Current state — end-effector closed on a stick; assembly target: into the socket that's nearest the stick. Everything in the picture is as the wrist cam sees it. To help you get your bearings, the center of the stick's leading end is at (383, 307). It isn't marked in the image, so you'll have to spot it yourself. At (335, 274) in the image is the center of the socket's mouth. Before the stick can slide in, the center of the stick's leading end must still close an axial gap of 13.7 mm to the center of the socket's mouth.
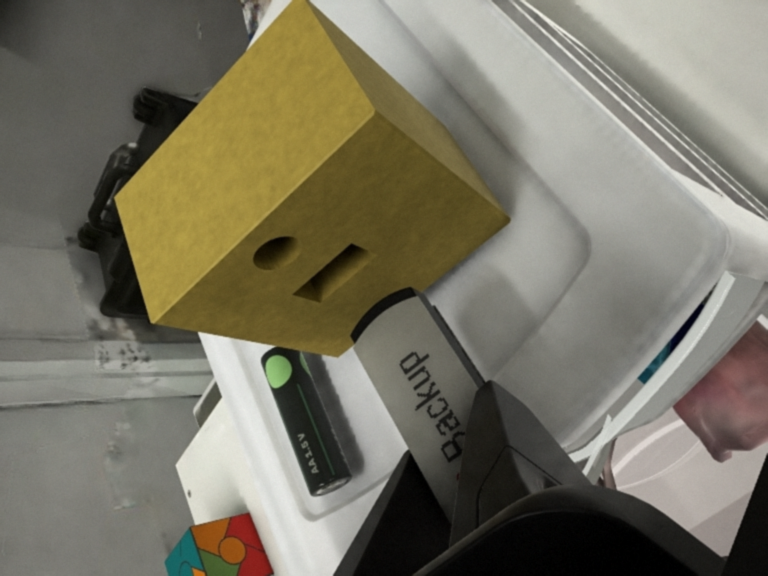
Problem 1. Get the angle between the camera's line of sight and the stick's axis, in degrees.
63°
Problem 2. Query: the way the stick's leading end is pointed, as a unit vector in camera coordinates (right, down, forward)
[-0.47, -0.75, 0.47]
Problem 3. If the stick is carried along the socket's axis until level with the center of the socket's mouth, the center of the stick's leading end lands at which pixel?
(359, 262)
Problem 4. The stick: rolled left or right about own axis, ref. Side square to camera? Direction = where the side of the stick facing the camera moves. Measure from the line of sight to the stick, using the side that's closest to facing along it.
Left
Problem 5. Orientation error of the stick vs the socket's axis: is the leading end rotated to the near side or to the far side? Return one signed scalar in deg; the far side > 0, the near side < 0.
0
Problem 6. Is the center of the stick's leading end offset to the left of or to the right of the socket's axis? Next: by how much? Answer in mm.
Right, 7 mm
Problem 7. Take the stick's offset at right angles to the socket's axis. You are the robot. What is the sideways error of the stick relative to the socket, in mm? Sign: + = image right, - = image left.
+7 mm
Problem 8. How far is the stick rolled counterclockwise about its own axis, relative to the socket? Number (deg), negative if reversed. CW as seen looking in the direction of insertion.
-5
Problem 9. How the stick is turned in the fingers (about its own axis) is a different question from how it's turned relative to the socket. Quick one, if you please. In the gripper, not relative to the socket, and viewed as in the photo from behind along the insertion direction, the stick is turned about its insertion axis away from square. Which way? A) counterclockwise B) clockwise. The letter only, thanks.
B
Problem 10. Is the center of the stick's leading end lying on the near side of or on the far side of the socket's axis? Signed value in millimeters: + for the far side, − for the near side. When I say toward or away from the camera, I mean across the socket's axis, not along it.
0
